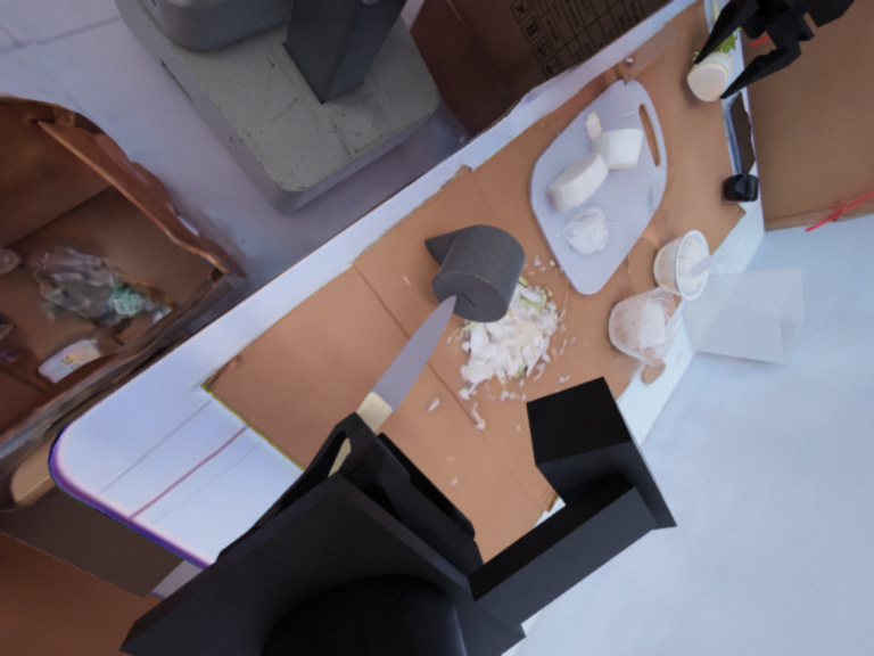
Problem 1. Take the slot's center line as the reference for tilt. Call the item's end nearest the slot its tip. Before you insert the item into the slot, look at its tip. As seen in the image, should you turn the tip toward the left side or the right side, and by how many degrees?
The left side, 7 degrees
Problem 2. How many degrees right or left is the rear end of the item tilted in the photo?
7° left.
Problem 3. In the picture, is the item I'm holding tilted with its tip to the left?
No
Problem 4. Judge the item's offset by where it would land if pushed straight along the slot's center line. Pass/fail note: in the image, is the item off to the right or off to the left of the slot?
Off to the left
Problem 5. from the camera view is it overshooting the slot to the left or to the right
to the left
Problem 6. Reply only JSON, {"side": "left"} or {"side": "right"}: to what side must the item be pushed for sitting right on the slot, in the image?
{"side": "right"}
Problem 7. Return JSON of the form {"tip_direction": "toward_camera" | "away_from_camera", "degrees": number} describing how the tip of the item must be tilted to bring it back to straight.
{"tip_direction": "toward_camera", "degrees": 6}
